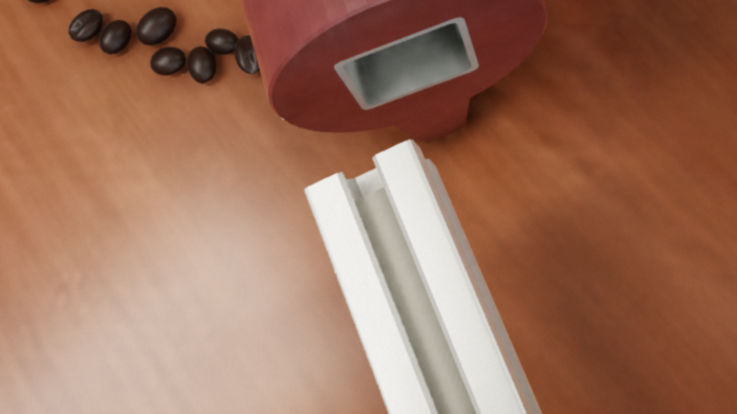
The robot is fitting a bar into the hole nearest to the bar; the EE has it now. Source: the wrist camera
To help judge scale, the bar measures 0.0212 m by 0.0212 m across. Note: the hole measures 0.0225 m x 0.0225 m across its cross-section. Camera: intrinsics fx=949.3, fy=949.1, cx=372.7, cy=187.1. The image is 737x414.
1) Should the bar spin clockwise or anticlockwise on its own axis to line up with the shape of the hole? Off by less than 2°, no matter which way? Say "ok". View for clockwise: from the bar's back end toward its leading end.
Clockwise
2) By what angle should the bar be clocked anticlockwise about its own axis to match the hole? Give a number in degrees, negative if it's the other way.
-3
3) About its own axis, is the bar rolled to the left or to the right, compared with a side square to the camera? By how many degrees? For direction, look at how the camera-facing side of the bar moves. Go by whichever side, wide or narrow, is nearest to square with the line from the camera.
9° left
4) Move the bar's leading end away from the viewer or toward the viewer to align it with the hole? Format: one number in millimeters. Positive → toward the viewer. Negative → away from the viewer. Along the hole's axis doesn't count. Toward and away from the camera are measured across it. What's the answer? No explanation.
-4.1
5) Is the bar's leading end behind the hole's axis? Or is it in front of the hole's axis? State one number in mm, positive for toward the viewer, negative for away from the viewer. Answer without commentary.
4.1
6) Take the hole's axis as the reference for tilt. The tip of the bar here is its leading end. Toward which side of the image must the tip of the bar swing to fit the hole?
Right
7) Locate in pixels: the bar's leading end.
(372, 178)
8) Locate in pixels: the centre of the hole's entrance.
(409, 66)
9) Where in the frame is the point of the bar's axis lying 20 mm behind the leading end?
(413, 277)
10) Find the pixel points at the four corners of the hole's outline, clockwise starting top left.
(340, 65), (456, 21), (472, 68), (368, 106)
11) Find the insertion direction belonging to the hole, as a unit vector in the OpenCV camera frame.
[-0.28, -0.91, 0.32]
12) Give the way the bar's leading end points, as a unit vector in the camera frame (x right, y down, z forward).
[-0.36, -0.88, 0.31]
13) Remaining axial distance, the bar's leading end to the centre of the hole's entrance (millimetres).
20.7 mm
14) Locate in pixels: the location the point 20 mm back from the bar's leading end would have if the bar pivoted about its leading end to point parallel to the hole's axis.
(404, 280)
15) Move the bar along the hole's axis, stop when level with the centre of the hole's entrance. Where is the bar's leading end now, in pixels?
(341, 79)
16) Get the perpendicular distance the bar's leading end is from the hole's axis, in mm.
13.7
